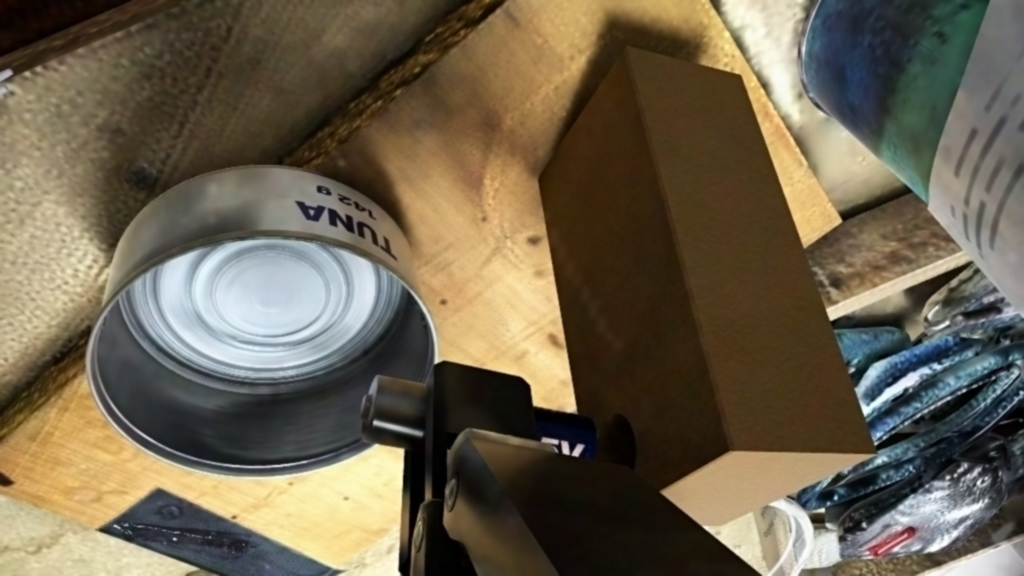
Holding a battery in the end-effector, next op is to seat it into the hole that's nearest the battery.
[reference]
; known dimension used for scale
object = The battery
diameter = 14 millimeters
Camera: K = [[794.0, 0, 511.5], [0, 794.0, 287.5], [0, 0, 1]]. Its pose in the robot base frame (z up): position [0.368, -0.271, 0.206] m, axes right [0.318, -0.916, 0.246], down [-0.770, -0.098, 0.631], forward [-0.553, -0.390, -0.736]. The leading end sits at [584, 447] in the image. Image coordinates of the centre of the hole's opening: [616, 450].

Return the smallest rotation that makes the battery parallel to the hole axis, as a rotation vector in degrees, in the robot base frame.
[10, 0, 1]

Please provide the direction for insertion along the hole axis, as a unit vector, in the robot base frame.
[0.00, -1.00, 0.00]
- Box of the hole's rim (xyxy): [597, 413, 636, 489]

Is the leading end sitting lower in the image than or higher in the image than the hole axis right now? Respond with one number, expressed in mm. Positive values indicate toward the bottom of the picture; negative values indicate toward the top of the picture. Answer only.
-0.5

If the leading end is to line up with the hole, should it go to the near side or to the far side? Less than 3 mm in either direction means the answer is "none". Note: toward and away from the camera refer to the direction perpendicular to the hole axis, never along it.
Near side

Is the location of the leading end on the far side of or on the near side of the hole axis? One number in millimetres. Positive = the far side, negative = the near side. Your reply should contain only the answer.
+5.3
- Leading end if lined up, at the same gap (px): [596, 450]
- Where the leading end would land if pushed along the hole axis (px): [603, 448]

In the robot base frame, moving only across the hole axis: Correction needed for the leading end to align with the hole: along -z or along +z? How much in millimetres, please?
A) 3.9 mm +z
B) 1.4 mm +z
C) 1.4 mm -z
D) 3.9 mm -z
A

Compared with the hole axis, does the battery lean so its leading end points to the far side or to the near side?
Near side
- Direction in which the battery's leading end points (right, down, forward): [0.94, 0.22, 0.27]
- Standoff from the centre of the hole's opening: 4.9 mm

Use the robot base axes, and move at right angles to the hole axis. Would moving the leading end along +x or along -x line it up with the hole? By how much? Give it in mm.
3.7 mm +x

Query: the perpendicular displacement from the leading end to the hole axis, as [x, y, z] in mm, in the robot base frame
[3.7, 0.0, 3.9]
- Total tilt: 10°
